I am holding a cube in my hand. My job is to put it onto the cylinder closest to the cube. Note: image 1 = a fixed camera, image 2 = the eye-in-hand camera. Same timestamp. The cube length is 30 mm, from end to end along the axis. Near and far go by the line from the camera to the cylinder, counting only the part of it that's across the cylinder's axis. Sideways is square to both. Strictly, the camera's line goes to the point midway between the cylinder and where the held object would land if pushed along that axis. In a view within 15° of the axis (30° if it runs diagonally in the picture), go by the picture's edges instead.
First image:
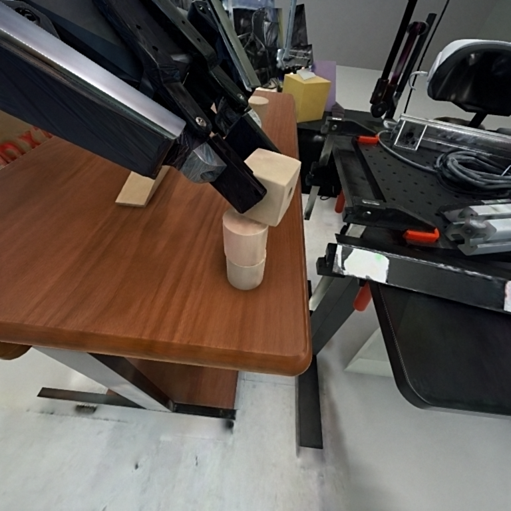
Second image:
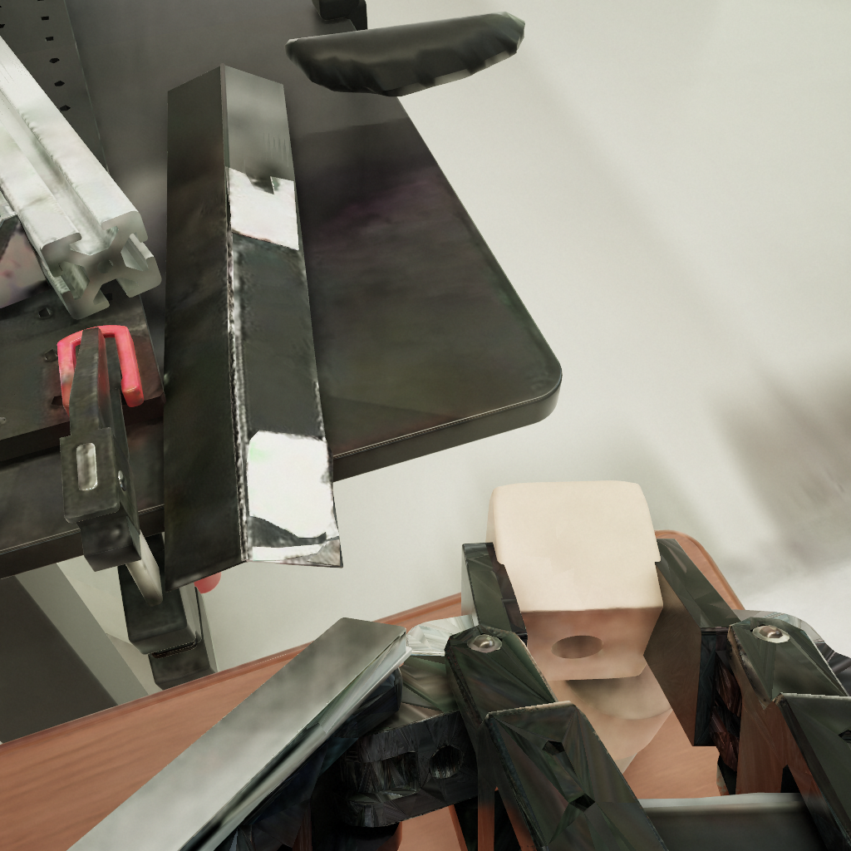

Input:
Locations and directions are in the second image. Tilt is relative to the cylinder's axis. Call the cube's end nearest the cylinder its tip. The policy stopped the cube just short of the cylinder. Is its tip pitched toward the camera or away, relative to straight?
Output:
Its tip is pitched toward the camera.

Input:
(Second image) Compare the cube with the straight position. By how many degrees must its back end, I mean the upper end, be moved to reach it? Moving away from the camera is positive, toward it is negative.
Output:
-2°

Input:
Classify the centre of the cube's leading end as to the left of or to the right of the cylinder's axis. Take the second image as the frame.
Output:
left

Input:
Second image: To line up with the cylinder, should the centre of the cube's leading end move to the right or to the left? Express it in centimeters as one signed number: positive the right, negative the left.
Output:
1.44

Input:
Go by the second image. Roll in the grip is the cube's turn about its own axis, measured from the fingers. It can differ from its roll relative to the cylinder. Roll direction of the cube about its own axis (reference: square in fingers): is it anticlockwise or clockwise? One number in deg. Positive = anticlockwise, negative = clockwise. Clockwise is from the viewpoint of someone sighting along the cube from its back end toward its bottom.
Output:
0
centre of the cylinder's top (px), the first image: (246, 218)
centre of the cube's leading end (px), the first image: (263, 207)
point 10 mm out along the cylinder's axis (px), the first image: (246, 205)
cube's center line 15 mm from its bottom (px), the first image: (267, 187)
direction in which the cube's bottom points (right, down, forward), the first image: [-0.11, 0.64, 0.76]
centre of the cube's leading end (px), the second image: (558, 618)
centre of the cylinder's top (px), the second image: (622, 649)
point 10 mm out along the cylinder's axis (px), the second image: (632, 628)
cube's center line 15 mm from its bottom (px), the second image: (567, 582)
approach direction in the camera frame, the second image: [0.00, 0.61, 0.79]
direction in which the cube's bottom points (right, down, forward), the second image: [0.00, 0.64, 0.76]
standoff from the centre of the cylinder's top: 0.21 cm
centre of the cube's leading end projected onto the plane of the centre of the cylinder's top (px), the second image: (557, 622)
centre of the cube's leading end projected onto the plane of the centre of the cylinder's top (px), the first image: (263, 210)
